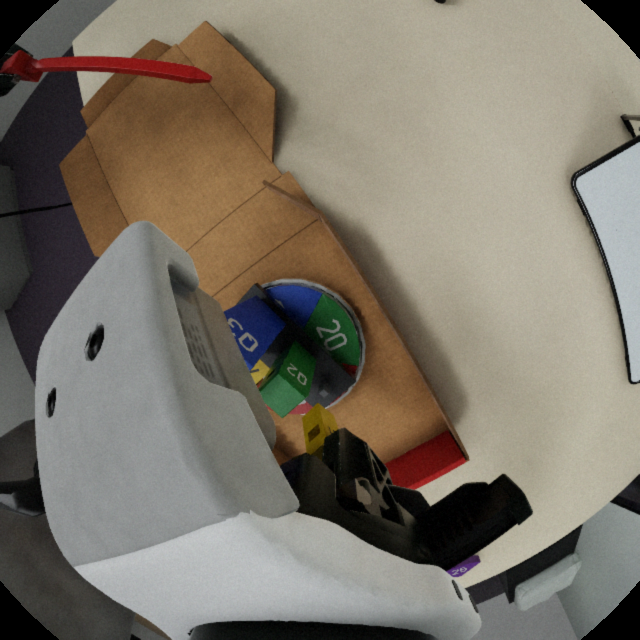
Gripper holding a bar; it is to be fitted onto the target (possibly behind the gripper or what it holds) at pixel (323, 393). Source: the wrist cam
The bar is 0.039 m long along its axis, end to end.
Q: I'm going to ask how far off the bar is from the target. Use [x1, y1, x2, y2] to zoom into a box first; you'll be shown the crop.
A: [270, 360, 370, 460]
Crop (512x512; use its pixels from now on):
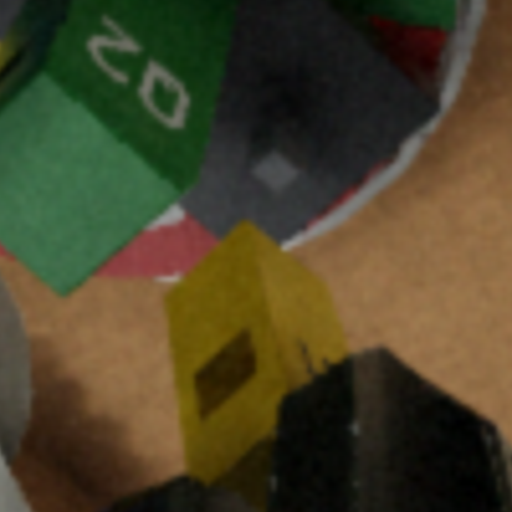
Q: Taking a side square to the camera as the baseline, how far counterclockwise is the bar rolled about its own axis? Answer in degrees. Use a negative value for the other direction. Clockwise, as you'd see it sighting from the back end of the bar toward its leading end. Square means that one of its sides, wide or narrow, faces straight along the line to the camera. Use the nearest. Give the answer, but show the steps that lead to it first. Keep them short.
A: Across its leading end, its midline runs from [205, 329] to [287, 251]
Square to the camera, that would run from [188, 303] to [304, 277]
So it's rolled about 35° counterclockwise
So: 35
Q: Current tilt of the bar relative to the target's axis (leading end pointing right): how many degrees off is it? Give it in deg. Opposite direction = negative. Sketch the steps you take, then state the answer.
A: Leading end at [246, 291]
20 mm back along its center line: [267, 380]
If it were straight, that would be at [232, 389]
The difference has a component of 33.6 px right
At about 9.49 px/mm, that's 33.6 / 9.49 = 3.5 mm
Its back end leans asin(3.5 / 20) = 10° that way, so its leading end points left
So: -10
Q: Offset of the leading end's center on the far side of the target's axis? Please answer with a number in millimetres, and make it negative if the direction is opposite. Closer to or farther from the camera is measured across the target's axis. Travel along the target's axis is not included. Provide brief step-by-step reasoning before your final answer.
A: Leading end at [246, 291], target at [275, 171]
Gap along the axis ≈ 35.7 mm
Pushed straight on, it lands at [265, 155]
Its miss has a component of 14.4 px towards the camera
Scale that way ≈ 6.27 px/mm
Offset = 14.4 / 6.27 = 2.3 mm
So: -2.3
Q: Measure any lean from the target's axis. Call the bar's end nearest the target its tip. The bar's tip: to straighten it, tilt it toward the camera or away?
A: Toward, by 4°.
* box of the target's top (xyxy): [246, 145, 304, 197]
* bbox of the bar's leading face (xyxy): [162, 217, 329, 361]
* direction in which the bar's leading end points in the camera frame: [-0.12, -0.17, 0.98]
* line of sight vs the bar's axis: 30°
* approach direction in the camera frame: [0.07, -0.22, 0.97]
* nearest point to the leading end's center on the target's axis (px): [258, 308]
